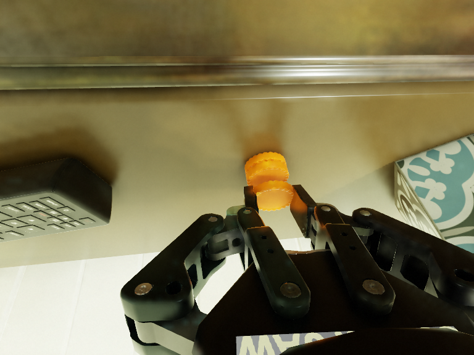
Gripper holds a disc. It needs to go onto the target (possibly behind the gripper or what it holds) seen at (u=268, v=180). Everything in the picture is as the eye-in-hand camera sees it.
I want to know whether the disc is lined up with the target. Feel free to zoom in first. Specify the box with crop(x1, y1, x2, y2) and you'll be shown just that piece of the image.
crop(220, 140, 320, 240)
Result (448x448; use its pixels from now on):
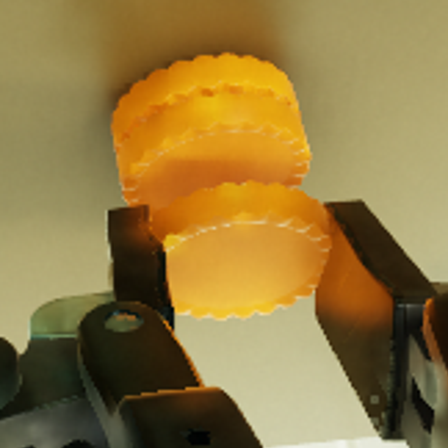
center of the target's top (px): (216, 180)
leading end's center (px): (232, 237)
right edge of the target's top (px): (312, 158)
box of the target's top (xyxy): [122, 124, 311, 227]
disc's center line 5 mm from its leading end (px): (237, 263)
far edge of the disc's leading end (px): (243, 285)
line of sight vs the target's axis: 59 deg
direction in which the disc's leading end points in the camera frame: [-0.04, -0.79, 0.61]
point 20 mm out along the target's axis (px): (241, 286)
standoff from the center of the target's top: 9.5 mm
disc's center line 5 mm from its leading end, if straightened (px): (239, 264)
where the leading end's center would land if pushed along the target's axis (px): (221, 189)
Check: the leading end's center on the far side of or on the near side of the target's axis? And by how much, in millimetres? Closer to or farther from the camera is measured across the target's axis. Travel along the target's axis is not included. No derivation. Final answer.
far side, 3.2 mm
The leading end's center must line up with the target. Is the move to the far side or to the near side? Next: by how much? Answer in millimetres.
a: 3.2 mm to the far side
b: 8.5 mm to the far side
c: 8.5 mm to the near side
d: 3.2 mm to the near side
d
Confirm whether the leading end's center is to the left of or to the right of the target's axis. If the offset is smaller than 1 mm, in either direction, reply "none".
none
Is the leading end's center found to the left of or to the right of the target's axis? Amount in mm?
right, 0.4 mm
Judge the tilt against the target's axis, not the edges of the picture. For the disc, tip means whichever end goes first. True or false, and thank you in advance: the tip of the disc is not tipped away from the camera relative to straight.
False
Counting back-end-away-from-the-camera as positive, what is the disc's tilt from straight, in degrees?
-5 degrees
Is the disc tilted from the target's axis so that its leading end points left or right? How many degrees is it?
right, 3 deg
